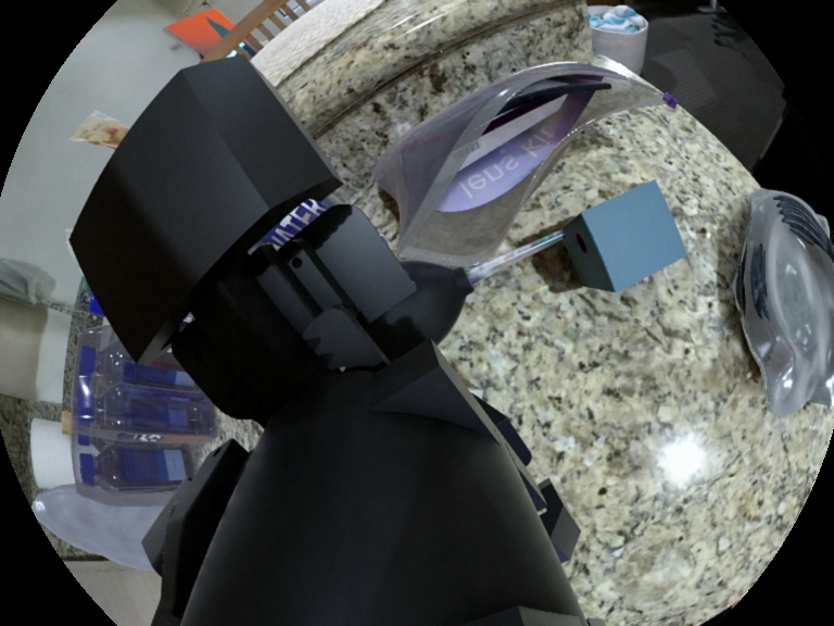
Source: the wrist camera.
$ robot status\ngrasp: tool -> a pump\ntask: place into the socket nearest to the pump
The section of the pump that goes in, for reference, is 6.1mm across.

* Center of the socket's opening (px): [581, 243]
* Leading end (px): [565, 233]
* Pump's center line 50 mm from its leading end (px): [478, 274]
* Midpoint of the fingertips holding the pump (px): [387, 331]
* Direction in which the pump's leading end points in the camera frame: [0.86, -0.41, -0.30]
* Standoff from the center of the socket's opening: 5 mm
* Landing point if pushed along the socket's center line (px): [573, 229]
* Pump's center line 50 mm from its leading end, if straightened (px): [477, 273]

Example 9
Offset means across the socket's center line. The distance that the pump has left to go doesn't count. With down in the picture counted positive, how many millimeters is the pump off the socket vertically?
-8 mm

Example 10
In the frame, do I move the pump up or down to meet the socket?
down

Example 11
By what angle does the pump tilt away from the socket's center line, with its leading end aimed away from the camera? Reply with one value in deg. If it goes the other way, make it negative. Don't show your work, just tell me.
+1
